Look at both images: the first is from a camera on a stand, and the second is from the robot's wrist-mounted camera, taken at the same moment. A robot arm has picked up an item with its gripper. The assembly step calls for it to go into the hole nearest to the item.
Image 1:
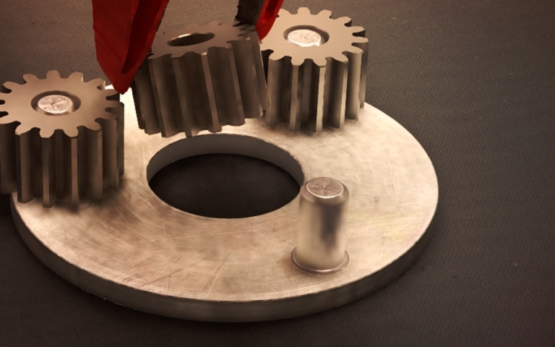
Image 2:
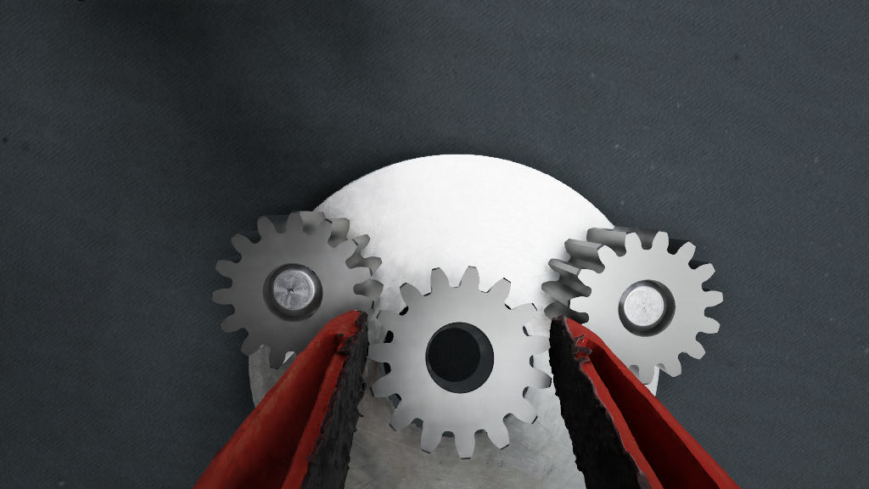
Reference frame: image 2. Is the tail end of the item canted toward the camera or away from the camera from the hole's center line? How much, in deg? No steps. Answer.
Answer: 18° toward
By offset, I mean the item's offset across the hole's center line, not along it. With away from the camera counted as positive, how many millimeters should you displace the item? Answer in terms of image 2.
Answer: 10 mm
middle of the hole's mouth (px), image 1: (225, 174)
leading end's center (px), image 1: (204, 116)
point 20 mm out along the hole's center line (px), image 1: (227, 121)
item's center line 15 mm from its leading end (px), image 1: (196, 71)
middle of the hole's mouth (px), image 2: (457, 363)
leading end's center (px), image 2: (454, 354)
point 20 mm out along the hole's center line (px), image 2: (462, 389)
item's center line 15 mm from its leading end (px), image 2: (457, 355)
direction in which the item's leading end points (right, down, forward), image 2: [0.00, 0.24, 0.97]
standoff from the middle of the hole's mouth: 0.018 m
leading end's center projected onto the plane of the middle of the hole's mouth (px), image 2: (450, 335)
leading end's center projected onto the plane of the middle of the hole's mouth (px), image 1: (203, 163)
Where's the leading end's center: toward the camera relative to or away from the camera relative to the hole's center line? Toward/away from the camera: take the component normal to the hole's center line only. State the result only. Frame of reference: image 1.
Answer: away
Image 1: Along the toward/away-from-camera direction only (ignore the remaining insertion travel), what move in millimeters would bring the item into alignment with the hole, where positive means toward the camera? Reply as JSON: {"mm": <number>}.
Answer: {"mm": 6}
